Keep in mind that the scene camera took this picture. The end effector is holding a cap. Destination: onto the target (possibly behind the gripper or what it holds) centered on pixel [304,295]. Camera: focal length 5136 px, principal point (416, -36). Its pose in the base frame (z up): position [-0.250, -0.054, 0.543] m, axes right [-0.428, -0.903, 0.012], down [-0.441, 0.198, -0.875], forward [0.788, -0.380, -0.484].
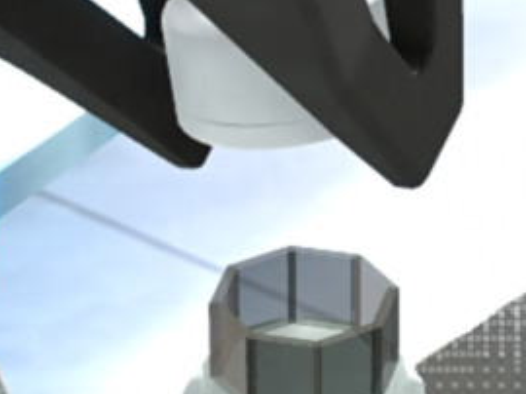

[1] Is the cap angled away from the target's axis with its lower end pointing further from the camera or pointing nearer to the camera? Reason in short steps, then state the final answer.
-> If it were straight, the cap would be seen about 60° from end-on
It's seen about 69° from end-on
Its top leans 69 - 60 = 9° further from the camera, so its lower end points nearer to the camera
So: nearer
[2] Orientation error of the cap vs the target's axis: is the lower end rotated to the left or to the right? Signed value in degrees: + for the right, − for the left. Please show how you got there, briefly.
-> Lower end at (297, 102)
10 mm back along its center line: (283, 24)
If it were straight, that would be at (297, 28)
The difference has a component of 14.1 px to the left
At about 8.56 px/mm, that's 14.1 / 8.56 = 1.6 mm
Its top leans asin(1.6 / 10) = 9° that way, so its lower end points to the right
So: +9
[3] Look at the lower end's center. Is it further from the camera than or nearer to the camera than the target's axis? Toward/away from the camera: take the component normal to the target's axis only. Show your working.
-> Lower end at (297, 102), target at (304, 295)
Gap along the axis ≈ 27.7 mm
Pushed straight on, it lands at (297, 301)
Its miss has a component of 6.5 px nearer to the camera
Scale that way ≈ 4.49 px/mm
Offset = 6.5 / 4.49 = 1.4 mm
So: nearer
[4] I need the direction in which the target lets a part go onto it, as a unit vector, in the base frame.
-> [0.00, 0.00, -1.00]
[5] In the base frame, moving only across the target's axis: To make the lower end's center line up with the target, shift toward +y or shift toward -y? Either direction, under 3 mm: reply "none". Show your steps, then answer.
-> Move to the right ≈ 0.8 mm, along [-0.41, -0.91, 0.00]
Move further from the camera ≈ 1.4 mm, along [0.91, -0.41, 0.00]
y: 0.8 × -0.91 + 1.4 × -0.41 = -1.3 mm
So: none
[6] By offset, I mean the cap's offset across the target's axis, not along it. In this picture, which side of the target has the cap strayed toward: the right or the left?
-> It has strayed toward the left.
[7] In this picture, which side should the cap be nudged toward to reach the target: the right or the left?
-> It should be nudged toward the right.
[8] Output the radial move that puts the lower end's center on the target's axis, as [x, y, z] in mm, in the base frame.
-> [1.0, -1.3, 0.0]
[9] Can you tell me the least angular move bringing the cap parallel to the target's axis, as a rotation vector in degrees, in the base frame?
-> [5, -12, 0]
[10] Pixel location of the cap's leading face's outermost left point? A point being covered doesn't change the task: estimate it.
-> (178, 121)
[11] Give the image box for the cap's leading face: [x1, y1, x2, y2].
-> [178, 56, 417, 151]
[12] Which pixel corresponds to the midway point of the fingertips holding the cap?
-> (321, 140)
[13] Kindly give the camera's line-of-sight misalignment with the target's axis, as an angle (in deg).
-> 57°
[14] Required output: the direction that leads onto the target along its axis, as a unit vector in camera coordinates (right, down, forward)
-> [-0.01, 0.88, 0.48]
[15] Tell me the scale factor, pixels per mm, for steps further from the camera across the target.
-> 4.5
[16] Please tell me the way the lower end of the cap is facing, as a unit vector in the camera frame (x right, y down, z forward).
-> [0.16, 0.93, 0.34]
